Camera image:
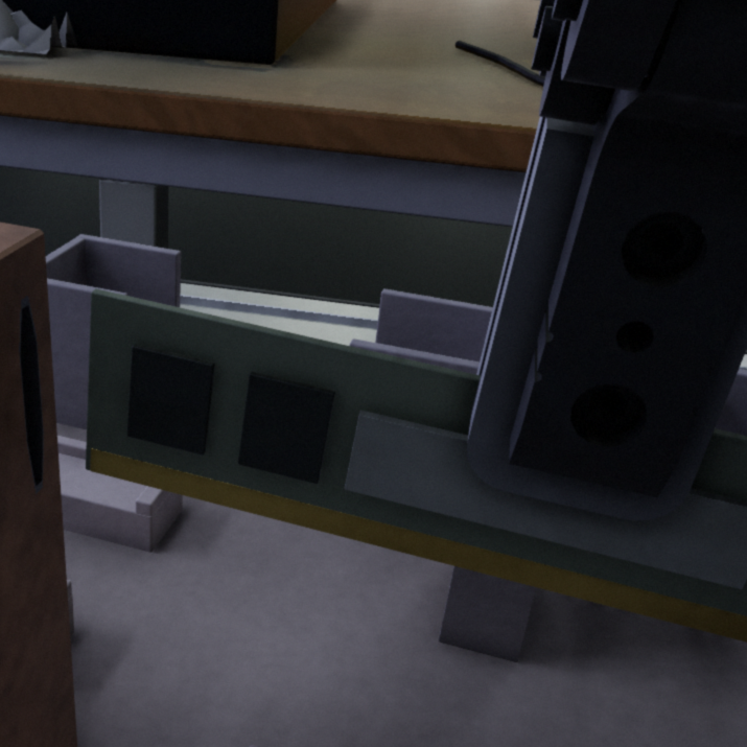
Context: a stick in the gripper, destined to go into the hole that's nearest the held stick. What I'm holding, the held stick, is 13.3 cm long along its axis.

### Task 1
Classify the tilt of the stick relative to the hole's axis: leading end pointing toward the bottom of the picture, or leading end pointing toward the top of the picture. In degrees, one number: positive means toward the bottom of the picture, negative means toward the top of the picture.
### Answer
-1
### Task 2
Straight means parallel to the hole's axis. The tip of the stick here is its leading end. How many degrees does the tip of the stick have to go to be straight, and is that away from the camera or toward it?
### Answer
6°, away from the camera
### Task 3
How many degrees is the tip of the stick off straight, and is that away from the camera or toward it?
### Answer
6°, toward the camera
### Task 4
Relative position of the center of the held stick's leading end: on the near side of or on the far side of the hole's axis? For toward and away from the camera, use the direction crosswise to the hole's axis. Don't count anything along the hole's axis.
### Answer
Near side
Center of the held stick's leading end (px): (89, 383)
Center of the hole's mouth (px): (32, 399)
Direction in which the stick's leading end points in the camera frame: [-0.96, -0.23, 0.16]
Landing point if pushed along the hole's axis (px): (30, 370)
